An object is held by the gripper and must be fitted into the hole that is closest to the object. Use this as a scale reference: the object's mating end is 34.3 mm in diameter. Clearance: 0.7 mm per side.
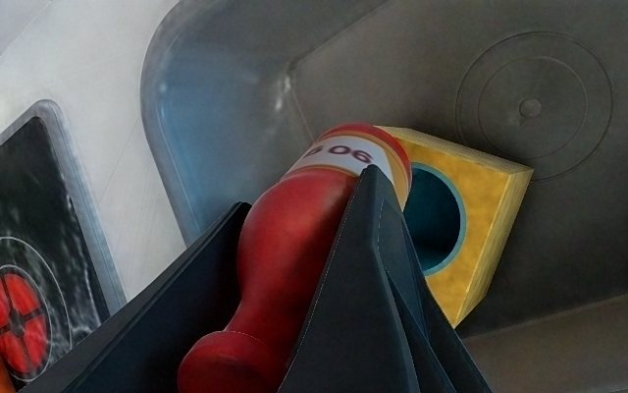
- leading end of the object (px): (359, 173)
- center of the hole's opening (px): (407, 220)
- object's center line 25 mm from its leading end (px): (340, 204)
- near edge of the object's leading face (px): (409, 158)
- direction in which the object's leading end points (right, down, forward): [0.28, -0.38, 0.88]
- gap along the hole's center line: 0.016 m
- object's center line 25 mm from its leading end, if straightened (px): (320, 177)
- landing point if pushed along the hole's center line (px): (378, 171)
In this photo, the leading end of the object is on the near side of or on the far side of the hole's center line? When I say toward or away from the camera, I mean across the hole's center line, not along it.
far side
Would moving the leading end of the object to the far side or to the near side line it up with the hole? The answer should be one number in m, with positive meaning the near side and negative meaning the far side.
0.007
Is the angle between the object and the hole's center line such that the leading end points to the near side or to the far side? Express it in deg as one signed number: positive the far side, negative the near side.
9
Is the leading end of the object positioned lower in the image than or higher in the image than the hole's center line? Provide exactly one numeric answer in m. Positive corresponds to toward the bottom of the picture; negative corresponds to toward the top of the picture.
-0.018
